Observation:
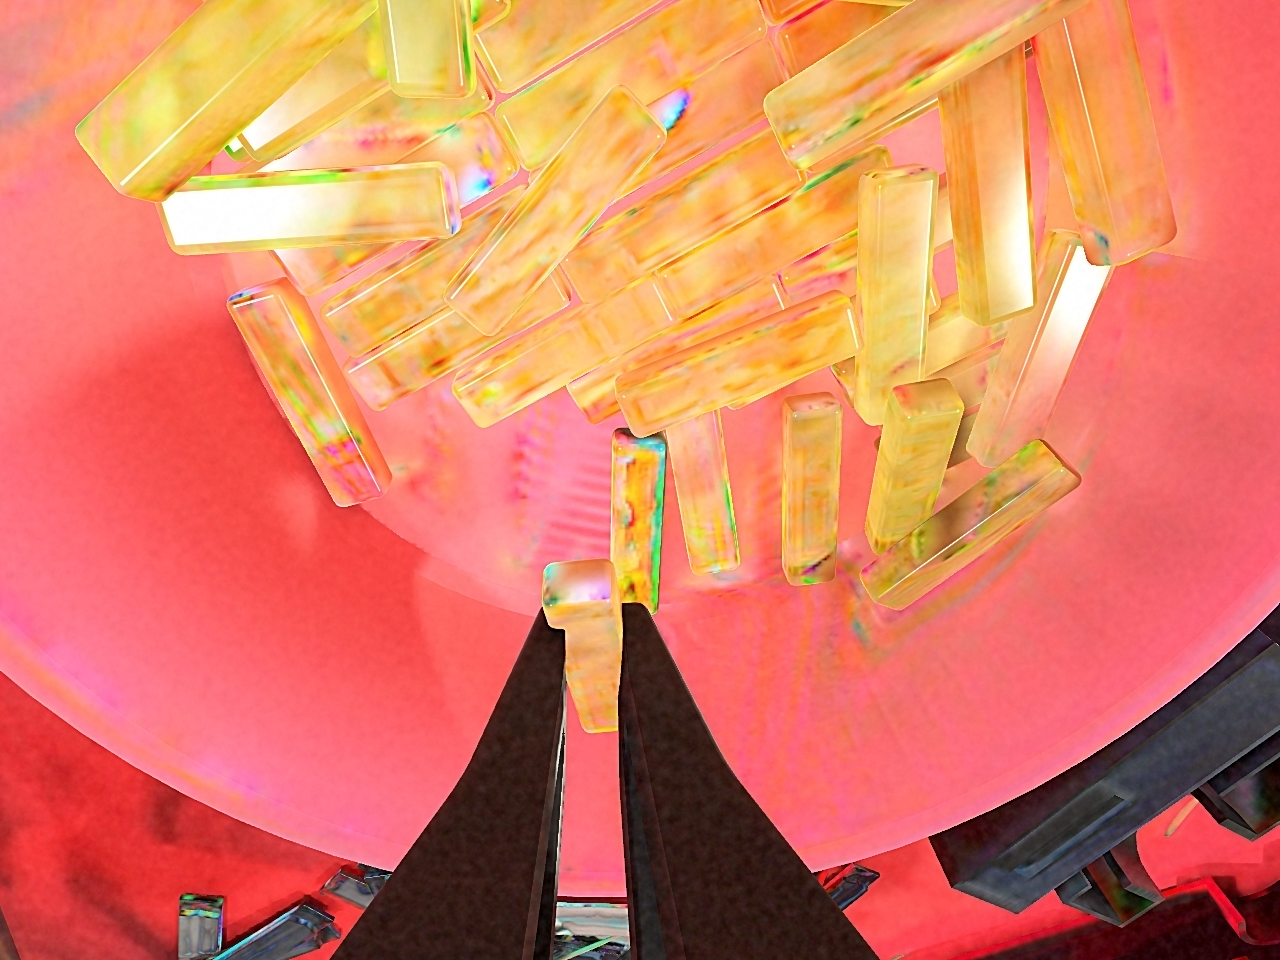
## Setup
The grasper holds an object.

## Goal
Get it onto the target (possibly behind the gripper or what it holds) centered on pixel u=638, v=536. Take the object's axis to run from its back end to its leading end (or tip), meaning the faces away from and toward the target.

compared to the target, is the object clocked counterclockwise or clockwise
counterclockwise
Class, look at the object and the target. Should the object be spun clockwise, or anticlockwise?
clockwise
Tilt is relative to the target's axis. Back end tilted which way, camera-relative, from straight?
Away from the camera.
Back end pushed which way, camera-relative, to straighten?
Toward the camera.
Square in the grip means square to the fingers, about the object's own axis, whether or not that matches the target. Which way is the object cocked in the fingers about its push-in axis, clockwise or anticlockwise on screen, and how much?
anticlockwise, 9°
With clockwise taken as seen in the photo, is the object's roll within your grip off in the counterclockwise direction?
Yes
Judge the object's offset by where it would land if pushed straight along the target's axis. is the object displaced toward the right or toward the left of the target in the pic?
toward the left
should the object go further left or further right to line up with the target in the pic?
further right
